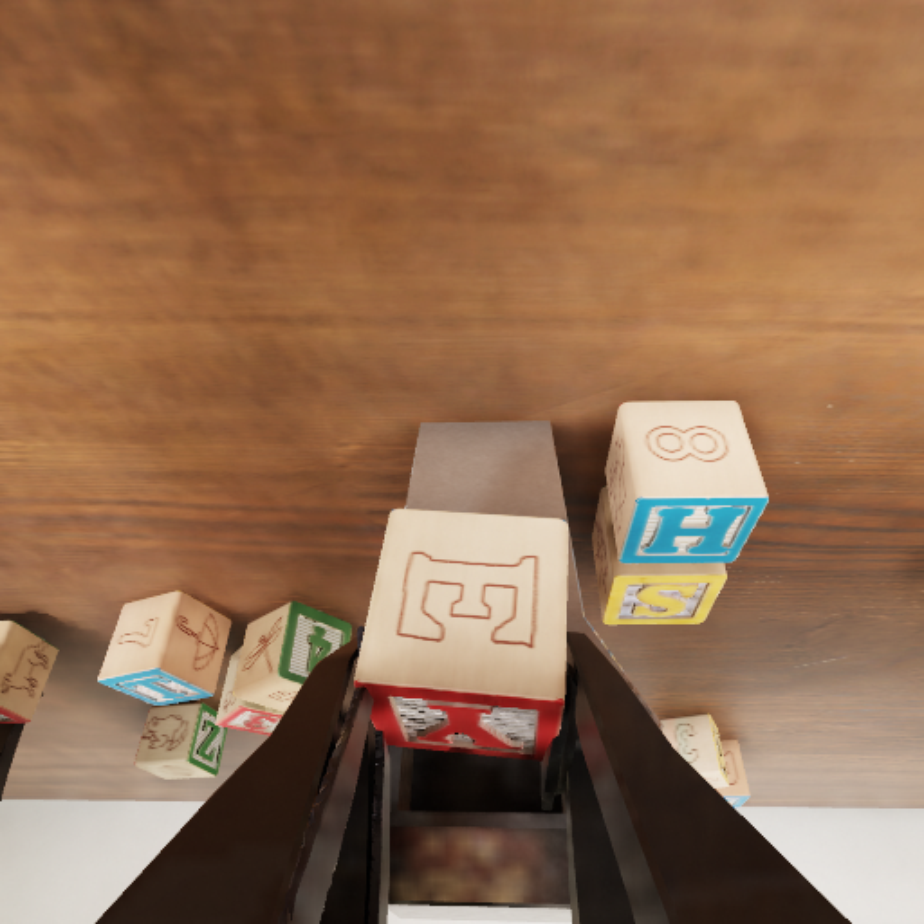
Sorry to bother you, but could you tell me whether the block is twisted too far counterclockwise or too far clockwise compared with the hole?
Clockwise
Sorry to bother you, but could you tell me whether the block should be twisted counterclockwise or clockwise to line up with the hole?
Counterclockwise
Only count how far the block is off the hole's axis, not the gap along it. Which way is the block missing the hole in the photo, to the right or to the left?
It's missing it to the left.
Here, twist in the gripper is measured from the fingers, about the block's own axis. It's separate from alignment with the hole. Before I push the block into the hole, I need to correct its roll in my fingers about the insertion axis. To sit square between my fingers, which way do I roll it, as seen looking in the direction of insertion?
Counterclockwise
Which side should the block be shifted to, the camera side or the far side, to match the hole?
The camera side, 6.5 mm.
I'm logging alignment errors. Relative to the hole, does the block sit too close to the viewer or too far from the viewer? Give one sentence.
It sits too far from the viewer.
